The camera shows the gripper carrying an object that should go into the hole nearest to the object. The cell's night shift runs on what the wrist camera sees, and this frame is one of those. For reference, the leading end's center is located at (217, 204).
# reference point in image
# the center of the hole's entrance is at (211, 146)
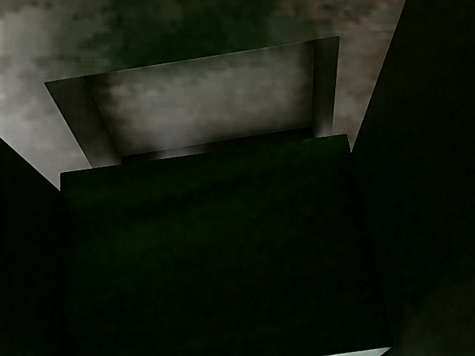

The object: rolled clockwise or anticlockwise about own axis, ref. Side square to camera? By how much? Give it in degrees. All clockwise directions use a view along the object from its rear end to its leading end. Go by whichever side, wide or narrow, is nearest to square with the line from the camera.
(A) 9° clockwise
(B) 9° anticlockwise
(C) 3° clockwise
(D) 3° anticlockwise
D
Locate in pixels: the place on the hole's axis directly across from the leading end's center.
(219, 205)
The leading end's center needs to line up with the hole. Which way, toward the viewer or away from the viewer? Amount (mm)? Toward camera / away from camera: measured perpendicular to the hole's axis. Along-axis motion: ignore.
0 mm
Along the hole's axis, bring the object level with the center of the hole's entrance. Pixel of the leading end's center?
(210, 145)
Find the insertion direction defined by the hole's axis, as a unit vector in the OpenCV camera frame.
[-0.13, -0.84, 0.53]
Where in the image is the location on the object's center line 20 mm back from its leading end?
(232, 334)
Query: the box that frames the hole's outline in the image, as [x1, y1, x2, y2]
[43, 35, 339, 222]
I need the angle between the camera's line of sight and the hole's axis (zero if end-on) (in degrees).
55°
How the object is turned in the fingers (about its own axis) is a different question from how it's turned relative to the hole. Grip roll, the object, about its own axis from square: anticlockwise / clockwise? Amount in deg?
0°
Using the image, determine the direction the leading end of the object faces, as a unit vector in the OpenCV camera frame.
[-0.12, -0.91, 0.40]
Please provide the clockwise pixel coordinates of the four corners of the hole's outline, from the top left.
(43, 82), (339, 35), (327, 189), (122, 222)
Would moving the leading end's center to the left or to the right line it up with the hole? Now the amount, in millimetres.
0 mm
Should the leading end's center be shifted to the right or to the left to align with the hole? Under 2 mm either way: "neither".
neither
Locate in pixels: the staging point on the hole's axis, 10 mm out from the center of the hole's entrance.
(218, 197)
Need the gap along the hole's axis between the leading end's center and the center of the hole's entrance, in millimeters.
12 mm
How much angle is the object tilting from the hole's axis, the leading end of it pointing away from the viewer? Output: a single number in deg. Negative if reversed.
-8
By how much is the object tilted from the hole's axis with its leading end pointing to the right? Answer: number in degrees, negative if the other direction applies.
1
